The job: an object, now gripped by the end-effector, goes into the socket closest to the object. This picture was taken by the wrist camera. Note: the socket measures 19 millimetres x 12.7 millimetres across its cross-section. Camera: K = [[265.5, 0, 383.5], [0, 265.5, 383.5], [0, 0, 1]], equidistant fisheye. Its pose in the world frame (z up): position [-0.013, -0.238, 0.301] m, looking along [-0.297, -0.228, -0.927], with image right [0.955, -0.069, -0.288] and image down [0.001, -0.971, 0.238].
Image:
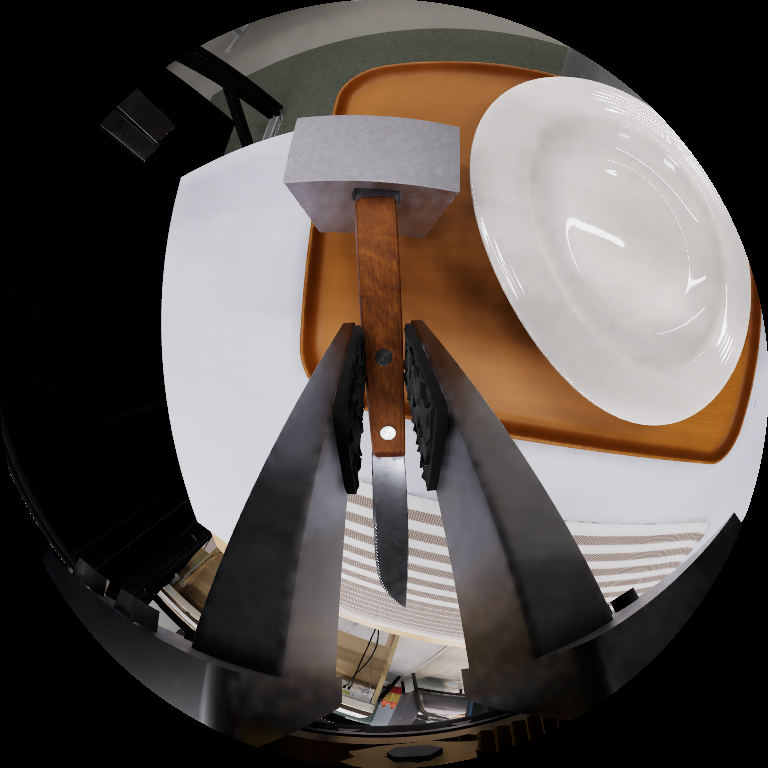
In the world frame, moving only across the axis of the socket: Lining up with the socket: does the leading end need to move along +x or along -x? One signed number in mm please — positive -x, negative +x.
-1

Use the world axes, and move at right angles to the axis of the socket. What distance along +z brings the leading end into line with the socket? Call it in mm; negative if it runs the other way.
2

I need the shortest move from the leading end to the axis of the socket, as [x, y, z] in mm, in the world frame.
[1.0, -0.2, 1.6]

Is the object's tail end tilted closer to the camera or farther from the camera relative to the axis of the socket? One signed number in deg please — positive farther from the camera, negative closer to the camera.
-7

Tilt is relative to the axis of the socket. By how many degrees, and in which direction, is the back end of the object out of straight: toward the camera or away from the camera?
7°, toward the camera

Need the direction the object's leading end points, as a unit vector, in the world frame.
[0.00, 1.00, -0.07]

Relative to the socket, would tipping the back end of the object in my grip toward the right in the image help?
No

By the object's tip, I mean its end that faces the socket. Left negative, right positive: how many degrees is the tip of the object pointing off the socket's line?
-7°

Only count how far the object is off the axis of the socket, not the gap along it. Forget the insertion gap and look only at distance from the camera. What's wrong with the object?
Too far from the camera.

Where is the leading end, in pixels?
[374, 201]

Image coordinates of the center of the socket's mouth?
[376, 195]

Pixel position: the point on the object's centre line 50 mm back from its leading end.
[381, 326]

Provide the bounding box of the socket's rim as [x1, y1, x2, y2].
[351, 188, 402, 203]

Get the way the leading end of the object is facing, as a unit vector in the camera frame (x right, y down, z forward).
[-0.05, -0.98, -0.17]

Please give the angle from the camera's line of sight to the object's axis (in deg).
60°

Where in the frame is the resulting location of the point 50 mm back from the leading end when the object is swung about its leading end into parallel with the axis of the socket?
[364, 326]

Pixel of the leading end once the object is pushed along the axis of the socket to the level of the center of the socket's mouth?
[374, 197]
